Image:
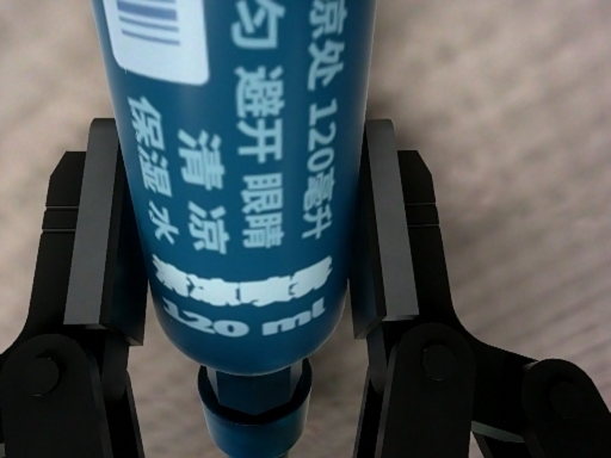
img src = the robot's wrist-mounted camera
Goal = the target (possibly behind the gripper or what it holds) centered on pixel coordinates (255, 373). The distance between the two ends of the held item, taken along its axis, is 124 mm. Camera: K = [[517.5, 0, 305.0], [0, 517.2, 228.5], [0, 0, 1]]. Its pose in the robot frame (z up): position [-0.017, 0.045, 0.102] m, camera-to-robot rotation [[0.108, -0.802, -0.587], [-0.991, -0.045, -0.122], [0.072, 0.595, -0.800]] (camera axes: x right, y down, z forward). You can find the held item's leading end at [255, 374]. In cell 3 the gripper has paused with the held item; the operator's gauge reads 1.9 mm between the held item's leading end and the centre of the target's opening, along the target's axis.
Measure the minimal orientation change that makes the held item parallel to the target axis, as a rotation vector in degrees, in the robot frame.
[0, 0, 0]
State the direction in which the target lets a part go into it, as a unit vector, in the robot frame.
[-1.00, -0.08, 0.00]
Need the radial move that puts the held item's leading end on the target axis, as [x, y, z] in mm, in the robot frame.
[0.0, 0.0, -1.7]
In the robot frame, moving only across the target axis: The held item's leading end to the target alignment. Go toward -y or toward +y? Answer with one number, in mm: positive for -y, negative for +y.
0.0
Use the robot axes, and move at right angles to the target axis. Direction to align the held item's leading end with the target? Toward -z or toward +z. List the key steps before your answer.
Move to the right ≈ 0.1 mm, along [0.08, -1.00, -0.04]
Move away from the viewer ≈ 1.7 mm, along [0.00, 0.04, -1.00]
z: 0.1 × -0.04 + 1.7 × -1.0 = -1.7 mm
Answer: -z
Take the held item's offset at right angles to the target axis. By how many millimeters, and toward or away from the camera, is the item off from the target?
1.7 mm toward the camera.
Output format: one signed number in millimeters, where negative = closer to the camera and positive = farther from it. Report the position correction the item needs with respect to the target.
1.7
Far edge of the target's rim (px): [253, 336]
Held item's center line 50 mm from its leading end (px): [247, 201]
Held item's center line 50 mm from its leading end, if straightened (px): [247, 200]
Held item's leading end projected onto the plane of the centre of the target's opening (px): [255, 379]
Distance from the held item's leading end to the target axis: 1.7 mm
